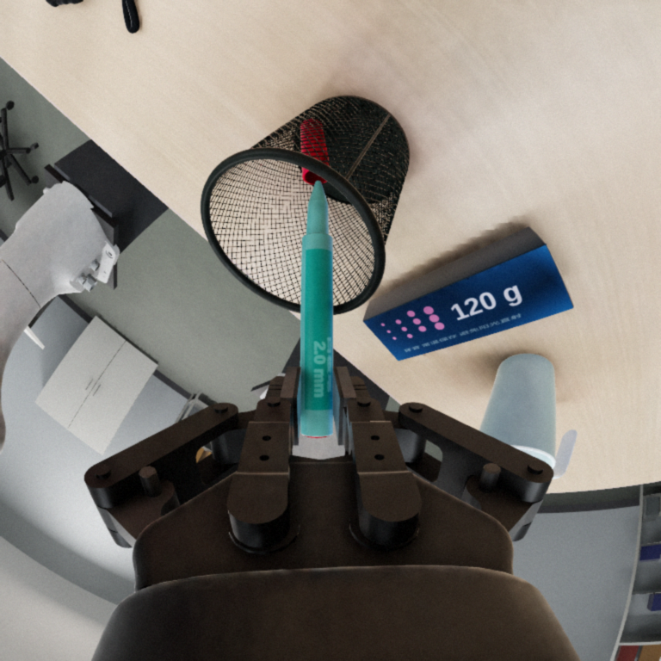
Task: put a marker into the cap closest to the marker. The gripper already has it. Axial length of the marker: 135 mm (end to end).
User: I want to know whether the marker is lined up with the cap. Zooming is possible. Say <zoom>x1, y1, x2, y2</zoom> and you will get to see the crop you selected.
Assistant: <zoom>270, 130, 370, 230</zoom>
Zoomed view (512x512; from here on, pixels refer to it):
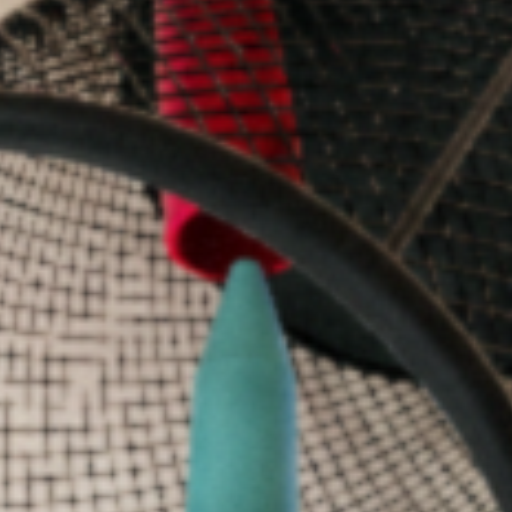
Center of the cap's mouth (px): (240, 239)
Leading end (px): (246, 264)
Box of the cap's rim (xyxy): [176, 199, 302, 276]
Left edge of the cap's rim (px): (176, 246)
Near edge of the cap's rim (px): (235, 199)
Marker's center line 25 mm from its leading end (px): (243, 466)
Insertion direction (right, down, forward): [-0.11, -0.97, 0.20]
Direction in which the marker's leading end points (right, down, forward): [0.00, -0.99, 0.10]
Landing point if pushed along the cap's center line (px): (243, 241)
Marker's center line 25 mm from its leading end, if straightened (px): (268, 453)
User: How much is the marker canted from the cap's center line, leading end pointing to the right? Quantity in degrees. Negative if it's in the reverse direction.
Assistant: +6
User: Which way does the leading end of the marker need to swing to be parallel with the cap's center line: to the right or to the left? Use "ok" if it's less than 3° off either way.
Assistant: Left
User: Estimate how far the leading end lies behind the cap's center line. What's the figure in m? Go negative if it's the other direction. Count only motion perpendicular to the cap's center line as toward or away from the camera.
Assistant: 0.000
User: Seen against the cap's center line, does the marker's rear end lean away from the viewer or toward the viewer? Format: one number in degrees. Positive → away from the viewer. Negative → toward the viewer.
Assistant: +5
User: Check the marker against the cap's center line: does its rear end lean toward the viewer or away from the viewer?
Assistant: Away
